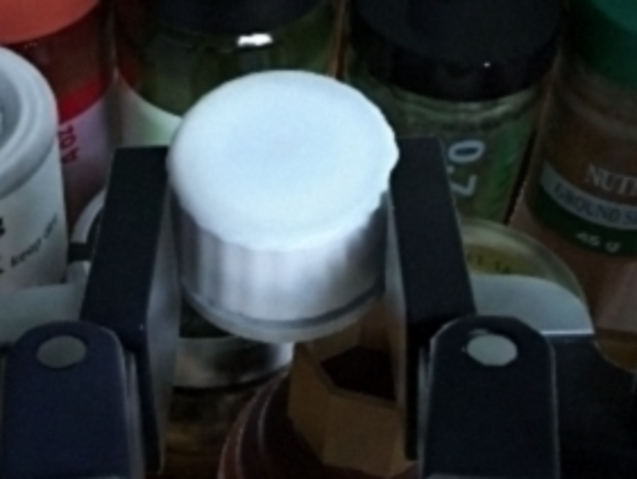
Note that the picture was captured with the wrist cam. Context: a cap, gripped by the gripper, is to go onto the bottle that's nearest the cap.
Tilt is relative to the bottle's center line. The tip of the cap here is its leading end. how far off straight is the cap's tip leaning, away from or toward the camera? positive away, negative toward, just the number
+7°
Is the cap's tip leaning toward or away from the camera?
It's leaning away from the camera.
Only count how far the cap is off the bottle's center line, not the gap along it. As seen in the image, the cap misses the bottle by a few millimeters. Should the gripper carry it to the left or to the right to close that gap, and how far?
To the right, 14.5 mm
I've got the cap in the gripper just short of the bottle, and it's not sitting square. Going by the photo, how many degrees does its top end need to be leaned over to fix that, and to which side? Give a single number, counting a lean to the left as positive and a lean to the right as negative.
-3°
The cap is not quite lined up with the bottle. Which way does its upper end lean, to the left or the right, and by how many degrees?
To the left, 3°
